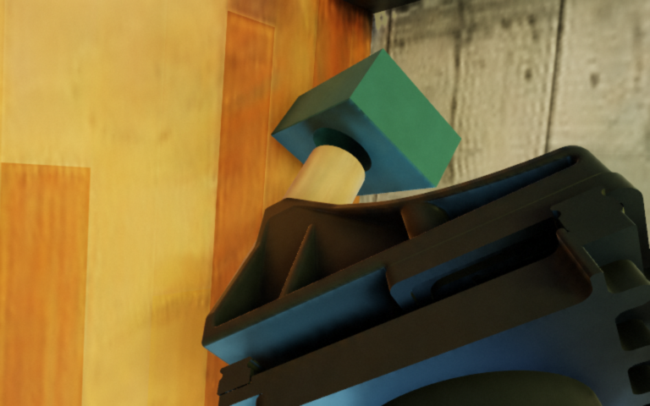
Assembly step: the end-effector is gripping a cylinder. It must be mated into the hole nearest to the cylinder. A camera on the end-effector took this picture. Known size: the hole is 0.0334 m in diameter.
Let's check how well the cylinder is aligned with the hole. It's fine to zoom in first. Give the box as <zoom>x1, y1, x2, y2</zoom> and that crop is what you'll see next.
<zoom>290, 60, 440, 210</zoom>
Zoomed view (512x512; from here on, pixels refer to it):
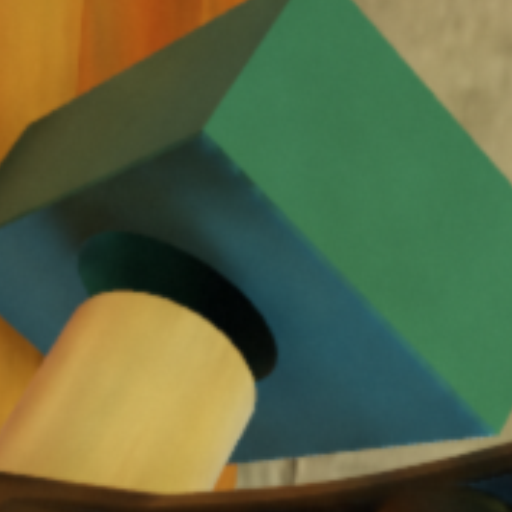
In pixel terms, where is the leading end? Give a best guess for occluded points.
[163, 363]
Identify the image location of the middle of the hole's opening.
[175, 311]
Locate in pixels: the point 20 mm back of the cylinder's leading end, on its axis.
[102, 468]
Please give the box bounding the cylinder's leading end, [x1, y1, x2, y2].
[71, 287, 257, 431]
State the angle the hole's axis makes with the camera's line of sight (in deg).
63°
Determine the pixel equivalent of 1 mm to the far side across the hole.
3.2
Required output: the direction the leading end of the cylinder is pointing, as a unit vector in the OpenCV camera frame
[0.42, -0.76, 0.50]
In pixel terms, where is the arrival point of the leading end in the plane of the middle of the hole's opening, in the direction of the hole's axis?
[196, 310]
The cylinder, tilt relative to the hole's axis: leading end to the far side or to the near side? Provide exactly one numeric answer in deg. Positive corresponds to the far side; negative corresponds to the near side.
10
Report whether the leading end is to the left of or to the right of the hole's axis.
Right
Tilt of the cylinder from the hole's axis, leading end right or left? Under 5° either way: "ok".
ok
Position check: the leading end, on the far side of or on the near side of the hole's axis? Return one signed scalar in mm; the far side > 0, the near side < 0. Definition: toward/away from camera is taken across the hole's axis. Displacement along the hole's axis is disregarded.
-4
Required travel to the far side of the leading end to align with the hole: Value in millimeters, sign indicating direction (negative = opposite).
4
